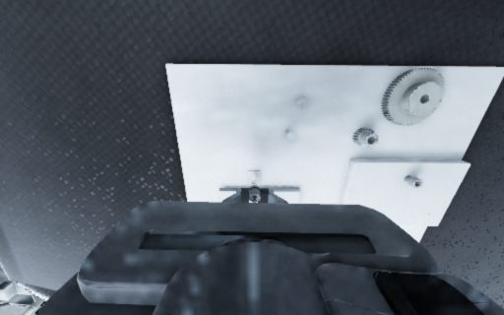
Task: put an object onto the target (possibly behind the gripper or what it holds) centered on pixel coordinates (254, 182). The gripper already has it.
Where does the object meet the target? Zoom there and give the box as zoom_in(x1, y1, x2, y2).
zoom_in(210, 130, 310, 230)
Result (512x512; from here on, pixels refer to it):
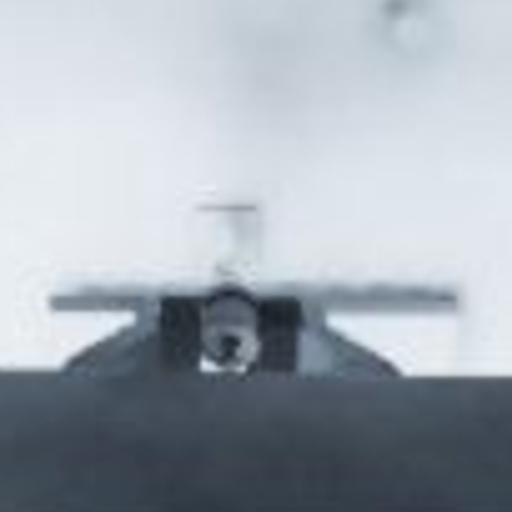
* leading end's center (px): (229, 307)
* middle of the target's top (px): (227, 266)
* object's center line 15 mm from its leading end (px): (229, 347)
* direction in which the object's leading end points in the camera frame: [0.02, -0.43, 0.90]
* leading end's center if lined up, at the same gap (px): (228, 306)
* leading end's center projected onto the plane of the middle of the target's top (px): (228, 266)
